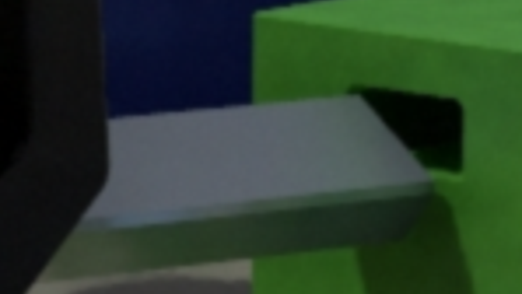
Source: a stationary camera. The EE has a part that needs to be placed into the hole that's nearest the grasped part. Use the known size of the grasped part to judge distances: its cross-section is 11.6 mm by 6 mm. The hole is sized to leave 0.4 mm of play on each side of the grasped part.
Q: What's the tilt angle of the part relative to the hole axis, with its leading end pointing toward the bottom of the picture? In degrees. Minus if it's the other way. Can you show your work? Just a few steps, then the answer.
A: Leading end at [378, 165]
30 mm back along its center line: [135, 190]
If it were straight, that would be at [135, 214]
The difference has a component of 23.1 px toward the top of the picture
At about 12.78 px/mm, that's 23.1 / 12.78 = 1.8 mm
Its rear end leans asin(1.8 / 30) = 3° that way, so its leading end points toward the bottom of the picture
So: 3
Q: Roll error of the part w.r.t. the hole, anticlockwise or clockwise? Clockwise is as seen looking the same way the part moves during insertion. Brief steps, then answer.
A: Across its leading end, its midline runs from [336, 116] to [421, 213]
Matched to the hole, that would run from [323, 156] to [434, 173]
So it's rolled about 36° clockwise
So: clockwise
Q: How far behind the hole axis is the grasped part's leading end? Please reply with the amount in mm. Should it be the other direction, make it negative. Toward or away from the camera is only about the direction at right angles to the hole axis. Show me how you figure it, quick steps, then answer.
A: Leading end at [378, 165], hole at [404, 132]
Gap along the axis ≈ 1.2 mm
Pushed straight in, it lands at [388, 163]
Its miss has a component of 21.8 px away from the viewer
Scale that way ≈ 9.46 px/mm
Offset = 21.8 / 9.46 = 2.3 mm
So: 2.3
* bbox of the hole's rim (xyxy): [344, 83, 464, 182]
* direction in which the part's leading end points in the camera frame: [0.64, -0.08, 0.76]
